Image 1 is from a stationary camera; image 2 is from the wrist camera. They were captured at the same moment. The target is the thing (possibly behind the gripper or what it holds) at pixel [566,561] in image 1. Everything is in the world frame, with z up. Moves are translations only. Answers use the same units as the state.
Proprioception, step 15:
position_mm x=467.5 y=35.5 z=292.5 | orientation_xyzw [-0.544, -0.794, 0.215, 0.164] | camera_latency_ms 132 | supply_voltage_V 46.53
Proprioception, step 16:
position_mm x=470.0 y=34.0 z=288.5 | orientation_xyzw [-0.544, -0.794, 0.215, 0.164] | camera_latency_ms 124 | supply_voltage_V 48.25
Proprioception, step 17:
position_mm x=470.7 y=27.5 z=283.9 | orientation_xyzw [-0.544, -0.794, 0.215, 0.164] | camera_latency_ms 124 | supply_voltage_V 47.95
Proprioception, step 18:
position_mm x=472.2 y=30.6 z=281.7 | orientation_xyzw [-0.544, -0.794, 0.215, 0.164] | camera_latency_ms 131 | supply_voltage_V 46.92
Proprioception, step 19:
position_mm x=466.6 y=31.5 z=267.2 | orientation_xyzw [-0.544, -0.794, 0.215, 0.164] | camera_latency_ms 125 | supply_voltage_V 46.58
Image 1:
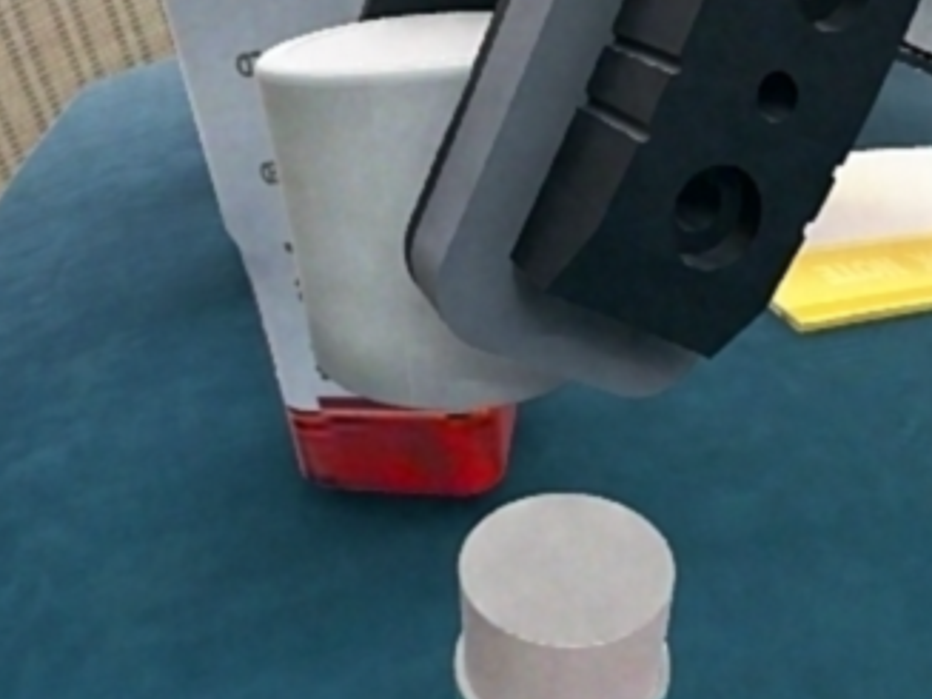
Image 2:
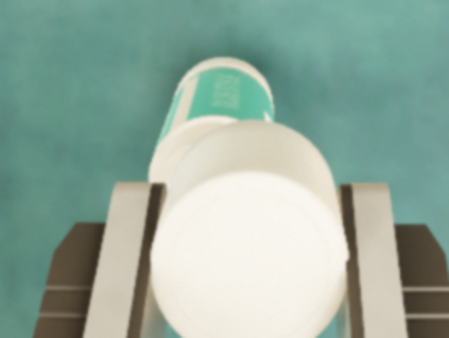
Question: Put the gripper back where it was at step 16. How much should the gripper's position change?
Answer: x=3.4 y=2.5 z=21.3

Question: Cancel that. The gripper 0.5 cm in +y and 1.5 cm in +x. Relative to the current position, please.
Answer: x=15.0 y=5.0 z=0.0
